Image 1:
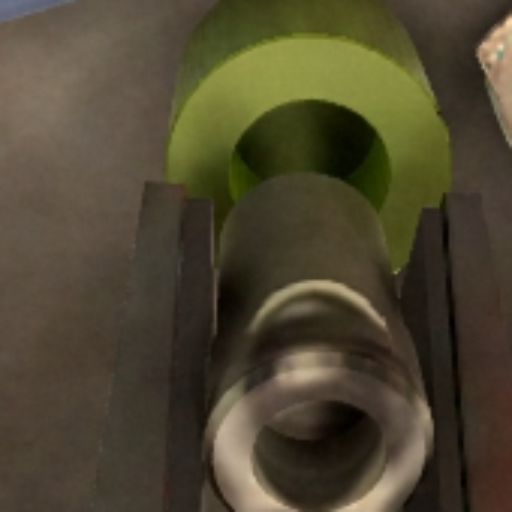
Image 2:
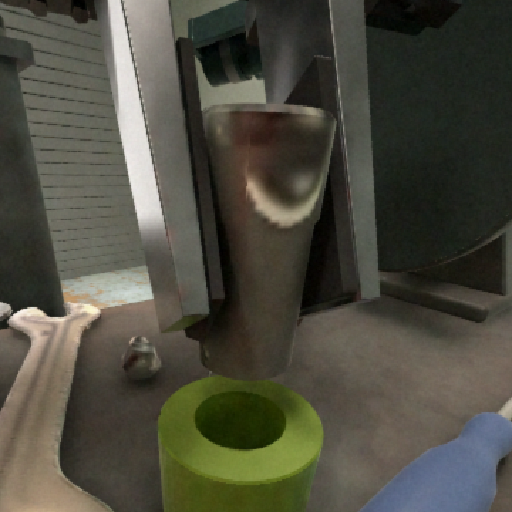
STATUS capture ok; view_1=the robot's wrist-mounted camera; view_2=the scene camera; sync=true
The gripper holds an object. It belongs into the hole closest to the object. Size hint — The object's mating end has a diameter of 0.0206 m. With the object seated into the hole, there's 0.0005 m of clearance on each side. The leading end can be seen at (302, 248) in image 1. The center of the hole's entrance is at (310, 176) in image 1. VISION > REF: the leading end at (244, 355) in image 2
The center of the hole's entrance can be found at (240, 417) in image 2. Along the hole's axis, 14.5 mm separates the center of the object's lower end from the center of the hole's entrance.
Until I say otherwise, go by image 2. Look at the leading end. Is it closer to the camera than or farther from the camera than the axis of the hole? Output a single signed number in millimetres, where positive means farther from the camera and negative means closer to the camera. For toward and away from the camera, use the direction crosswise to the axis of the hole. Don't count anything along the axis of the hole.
4
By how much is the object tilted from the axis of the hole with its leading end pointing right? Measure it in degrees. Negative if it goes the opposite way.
-0.1
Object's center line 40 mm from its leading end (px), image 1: (321, 430)
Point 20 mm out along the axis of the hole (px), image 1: (318, 242)
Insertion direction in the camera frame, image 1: [-0.11, -0.49, 0.87]
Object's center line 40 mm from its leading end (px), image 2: (263, 142)
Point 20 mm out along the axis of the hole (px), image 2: (246, 341)
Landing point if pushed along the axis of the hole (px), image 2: (240, 407)
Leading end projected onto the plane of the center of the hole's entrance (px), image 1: (298, 200)
